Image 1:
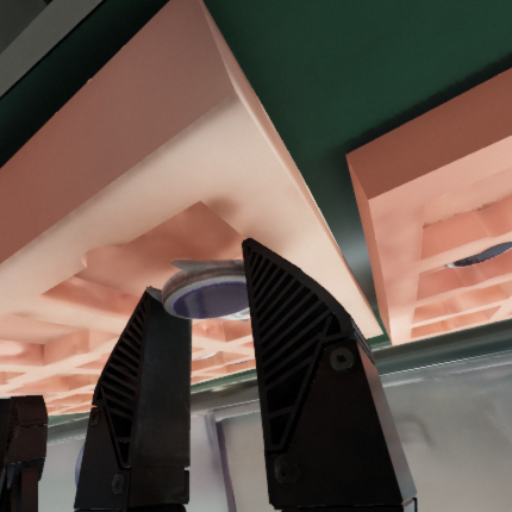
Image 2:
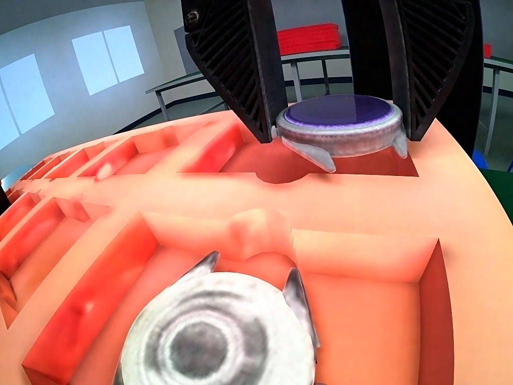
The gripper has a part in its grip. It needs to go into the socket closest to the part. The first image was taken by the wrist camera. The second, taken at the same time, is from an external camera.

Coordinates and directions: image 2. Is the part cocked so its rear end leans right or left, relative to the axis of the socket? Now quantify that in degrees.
0°

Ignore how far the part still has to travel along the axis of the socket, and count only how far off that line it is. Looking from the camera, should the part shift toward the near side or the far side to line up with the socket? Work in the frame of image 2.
Far side

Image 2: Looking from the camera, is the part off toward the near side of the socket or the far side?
Near side
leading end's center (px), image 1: (213, 279)
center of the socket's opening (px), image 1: (164, 283)
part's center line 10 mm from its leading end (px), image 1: (217, 302)
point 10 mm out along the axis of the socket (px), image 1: (167, 306)
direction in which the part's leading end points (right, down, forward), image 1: [-0.17, -0.91, 0.39]
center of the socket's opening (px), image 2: (296, 134)
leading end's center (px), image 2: (340, 135)
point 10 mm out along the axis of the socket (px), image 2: (292, 110)
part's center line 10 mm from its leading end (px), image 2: (338, 107)
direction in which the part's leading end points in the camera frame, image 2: [0.22, 0.80, 0.55]
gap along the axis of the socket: 2.6 mm
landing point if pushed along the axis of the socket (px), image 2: (341, 142)
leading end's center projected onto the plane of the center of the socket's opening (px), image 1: (212, 274)

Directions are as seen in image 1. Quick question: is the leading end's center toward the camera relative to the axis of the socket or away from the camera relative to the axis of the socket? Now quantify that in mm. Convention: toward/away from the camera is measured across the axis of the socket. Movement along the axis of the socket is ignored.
toward, 2.7 mm
